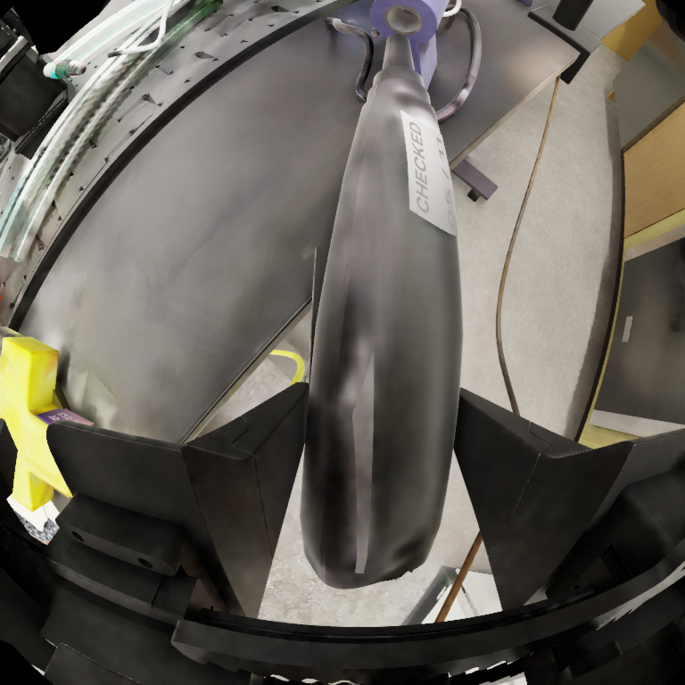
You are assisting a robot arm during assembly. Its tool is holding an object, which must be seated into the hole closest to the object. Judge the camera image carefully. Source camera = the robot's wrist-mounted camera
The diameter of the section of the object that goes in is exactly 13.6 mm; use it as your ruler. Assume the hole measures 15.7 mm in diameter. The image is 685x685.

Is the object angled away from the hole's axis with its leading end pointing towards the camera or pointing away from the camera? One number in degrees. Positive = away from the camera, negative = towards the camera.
-1.1

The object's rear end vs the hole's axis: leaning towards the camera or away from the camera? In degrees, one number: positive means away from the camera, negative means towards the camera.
+1.1

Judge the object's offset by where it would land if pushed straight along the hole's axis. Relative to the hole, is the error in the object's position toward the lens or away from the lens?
Toward the lens

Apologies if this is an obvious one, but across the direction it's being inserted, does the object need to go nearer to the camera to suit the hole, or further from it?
further

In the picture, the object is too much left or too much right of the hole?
Too much right

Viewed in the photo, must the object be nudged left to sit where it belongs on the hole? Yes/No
Yes

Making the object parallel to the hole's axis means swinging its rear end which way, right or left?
left

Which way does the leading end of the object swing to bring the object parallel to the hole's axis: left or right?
right

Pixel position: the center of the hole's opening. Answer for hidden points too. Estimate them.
x=403, y=20

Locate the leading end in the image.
x=397, y=41

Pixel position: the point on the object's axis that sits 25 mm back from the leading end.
x=398, y=76

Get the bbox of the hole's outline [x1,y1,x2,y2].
[387, 7, 418, 32]

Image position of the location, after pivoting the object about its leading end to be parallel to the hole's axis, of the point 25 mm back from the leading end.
x=382, y=69

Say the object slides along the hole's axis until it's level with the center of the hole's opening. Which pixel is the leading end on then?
x=409, y=21
